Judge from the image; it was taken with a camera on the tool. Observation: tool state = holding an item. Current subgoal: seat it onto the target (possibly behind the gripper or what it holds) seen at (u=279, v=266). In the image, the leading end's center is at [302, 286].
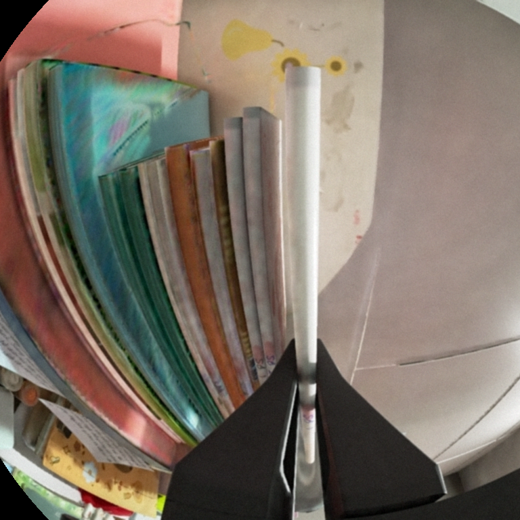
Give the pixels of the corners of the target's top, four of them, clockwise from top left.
[262, 105], [282, 120], [286, 308], [286, 428]
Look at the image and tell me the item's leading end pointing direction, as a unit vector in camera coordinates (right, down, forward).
[-1.00, 0.01, -0.03]
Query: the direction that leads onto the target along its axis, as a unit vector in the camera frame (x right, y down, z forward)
[-1.00, 0.01, -0.09]
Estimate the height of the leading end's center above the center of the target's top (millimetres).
16
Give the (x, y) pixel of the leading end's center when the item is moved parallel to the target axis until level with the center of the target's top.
[277, 286]
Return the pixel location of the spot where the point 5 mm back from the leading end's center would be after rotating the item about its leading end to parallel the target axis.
[310, 285]
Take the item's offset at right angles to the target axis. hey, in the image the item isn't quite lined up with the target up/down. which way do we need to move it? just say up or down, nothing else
up
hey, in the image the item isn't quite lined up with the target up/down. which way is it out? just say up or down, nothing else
down
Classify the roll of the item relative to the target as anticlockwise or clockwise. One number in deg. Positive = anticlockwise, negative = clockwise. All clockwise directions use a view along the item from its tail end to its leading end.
3
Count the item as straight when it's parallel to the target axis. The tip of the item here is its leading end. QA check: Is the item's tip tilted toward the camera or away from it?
The tip is tilted 3° away from the camera.
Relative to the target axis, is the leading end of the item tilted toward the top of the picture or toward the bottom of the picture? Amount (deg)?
1° up
